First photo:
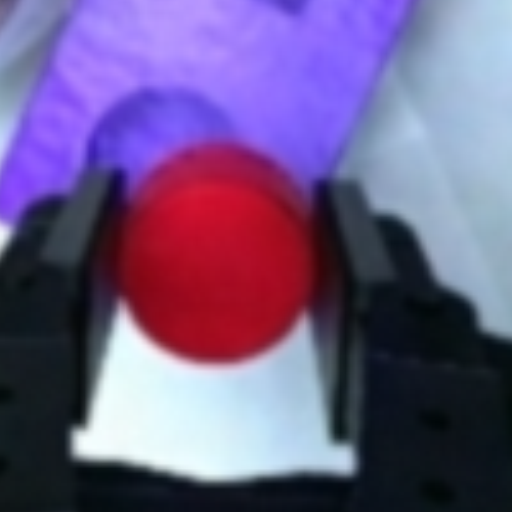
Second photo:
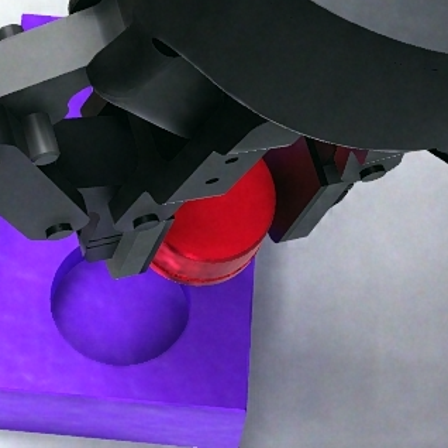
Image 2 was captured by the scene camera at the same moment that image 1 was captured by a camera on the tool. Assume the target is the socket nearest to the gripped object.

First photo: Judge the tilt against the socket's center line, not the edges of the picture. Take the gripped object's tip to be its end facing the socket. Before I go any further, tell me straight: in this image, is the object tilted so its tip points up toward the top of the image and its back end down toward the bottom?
Yes
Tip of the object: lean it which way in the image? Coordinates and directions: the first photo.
Right
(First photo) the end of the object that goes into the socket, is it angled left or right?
left
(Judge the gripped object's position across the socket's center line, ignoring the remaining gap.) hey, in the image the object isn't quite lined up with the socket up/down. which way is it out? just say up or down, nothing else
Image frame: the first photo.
down
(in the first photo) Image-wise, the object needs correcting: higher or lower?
Higher
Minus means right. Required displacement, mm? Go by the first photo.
14.2 mm
